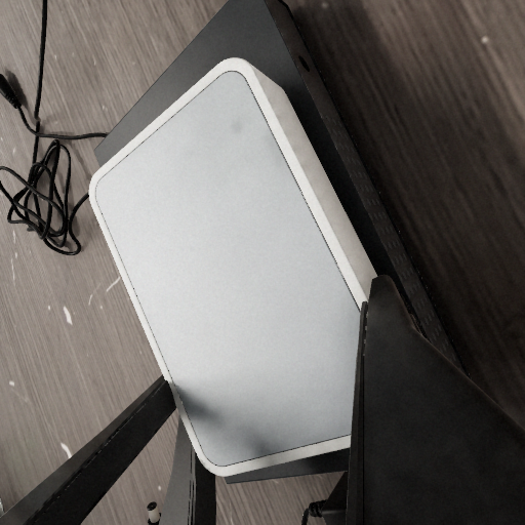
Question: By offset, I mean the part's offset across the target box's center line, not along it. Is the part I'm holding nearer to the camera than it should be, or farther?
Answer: It's nearer than it should be.
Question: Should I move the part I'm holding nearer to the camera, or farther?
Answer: I should move it farther.
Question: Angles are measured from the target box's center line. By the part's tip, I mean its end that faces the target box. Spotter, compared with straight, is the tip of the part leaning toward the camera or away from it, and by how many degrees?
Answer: Away from the camera, 7°
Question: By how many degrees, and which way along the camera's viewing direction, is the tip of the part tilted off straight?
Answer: 7° away from the camera
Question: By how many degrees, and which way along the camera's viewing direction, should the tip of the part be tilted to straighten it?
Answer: 7° toward the camera
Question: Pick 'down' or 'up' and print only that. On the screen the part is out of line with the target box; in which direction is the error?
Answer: down
